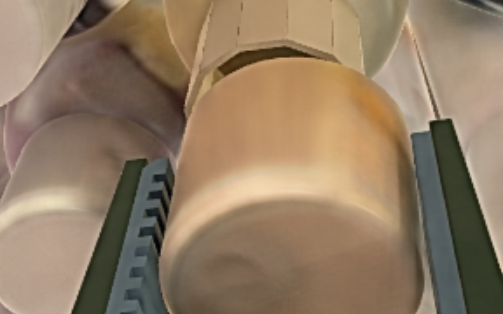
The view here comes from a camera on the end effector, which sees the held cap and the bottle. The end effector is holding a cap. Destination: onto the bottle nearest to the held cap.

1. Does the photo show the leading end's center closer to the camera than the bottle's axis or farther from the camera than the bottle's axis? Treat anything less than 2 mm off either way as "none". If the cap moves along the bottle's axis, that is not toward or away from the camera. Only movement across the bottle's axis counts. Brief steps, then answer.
Leading end at (297, 152), bottle at (276, 119)
Gap along the axis ≈ 9.4 mm
Pushed straight on, it lands at (297, 120)
Its miss has a component of 0.6 px farther from the camera
Scale that way ≈ 4.46 px/mm
Offset = 0.6 / 4.46 = 0.1 mm
=> none

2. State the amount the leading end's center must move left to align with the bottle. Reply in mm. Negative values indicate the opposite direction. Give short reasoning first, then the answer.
Leading end at (297, 152), bottle at (276, 119)
Gap along the axis ≈ 9.4 mm
Pushed straight on, it lands at (297, 120)
Its miss has a component of 21.3 px right
Scale that way ≈ 5.47 px/mm
Offset = 21.3 / 5.47 = 3.9 mm
=> 3.9

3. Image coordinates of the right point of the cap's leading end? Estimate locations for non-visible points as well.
(411, 156)

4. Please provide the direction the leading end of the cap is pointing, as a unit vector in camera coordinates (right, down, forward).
[0.04, -0.53, 0.85]

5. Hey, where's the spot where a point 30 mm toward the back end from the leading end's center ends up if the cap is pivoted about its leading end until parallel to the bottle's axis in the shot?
(294, 278)

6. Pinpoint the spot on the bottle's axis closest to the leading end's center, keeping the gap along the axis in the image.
(274, 150)

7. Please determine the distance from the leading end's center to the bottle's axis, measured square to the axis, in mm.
3.9 mm
